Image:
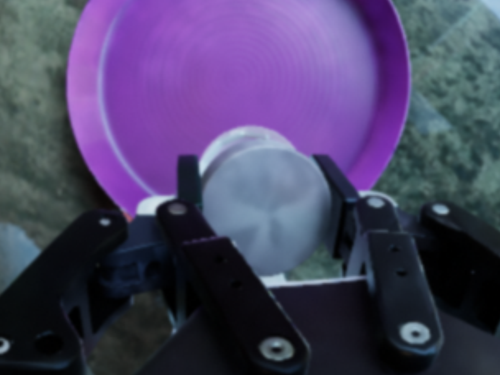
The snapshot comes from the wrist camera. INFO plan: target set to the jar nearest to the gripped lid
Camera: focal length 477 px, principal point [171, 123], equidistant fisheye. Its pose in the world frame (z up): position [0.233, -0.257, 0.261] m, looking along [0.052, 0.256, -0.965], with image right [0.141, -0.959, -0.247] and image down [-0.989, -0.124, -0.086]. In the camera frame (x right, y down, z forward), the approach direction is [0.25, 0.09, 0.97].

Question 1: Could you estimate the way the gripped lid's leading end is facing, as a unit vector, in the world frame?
[0.14, 0.26, -0.95]
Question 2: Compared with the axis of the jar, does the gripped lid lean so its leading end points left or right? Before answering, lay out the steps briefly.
Leading end at [258, 202]
10 mm back along its center line: [263, 209]
If it were straight, that would be at [256, 204]
The difference has a component of 7.5 px right
At about 3.14 px/mm, that's 7.5 / 3.14 = 2.4 mm
Its tail end leans asin(2.4 / 10) = 14° that way, so its leading end points left
=> Left
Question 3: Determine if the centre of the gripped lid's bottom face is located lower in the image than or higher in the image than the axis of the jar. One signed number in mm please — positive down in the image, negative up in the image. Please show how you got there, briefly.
Leading end at [258, 202], jar at [246, 183]
Gap along the axis ≈ 7.6 mm
Pushed straight on, it lands at [259, 200]
Its miss has a component of 17.4 px down in the image
Scale that way ≈ 2.82 px/mm
Offset = 17.4 / 2.82 = 6.2 mm
=> 6.2
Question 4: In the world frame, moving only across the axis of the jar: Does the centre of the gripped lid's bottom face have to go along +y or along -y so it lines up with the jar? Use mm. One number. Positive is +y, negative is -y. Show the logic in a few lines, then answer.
Move right ≈ -4.6 mm, along [0.15, -0.99, 0.00]
Move down in the image ≈ -6.2 mm, along [-0.99, -0.15, 0.00]
y: -4.6 × -0.99 + -6.2 × -0.15 = 5.5 mm
=> 5.5
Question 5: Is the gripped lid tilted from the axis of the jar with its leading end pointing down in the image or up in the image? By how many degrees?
10° up
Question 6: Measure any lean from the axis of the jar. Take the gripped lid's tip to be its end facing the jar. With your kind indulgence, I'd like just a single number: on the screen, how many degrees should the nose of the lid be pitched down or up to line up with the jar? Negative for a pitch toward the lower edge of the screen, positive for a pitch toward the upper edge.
-10°
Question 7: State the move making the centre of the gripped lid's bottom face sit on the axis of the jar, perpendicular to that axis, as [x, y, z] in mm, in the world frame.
[5.4, 5.4, 0.0]
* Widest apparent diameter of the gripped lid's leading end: 126 px
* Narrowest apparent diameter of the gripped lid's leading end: 119 px
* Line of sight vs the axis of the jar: 6°
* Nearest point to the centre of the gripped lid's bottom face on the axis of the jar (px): [244, 183]
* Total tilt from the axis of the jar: 17°
